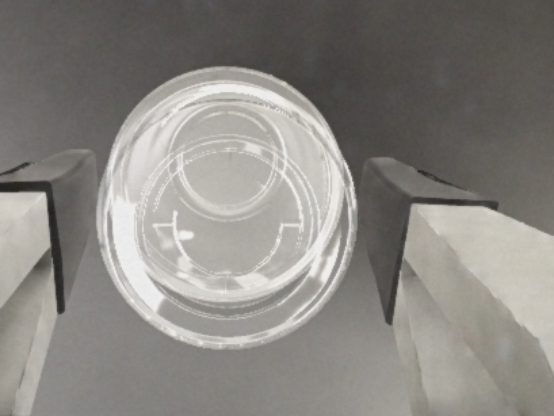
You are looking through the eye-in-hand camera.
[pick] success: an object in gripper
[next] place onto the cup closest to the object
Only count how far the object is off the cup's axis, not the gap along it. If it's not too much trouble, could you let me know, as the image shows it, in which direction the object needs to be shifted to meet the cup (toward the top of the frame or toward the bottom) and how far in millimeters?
Toward the top of the frame, 5 mm
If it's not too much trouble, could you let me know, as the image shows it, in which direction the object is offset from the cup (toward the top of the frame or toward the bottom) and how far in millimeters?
Toward the bottom of the frame, 5 mm
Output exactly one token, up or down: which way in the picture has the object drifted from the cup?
down
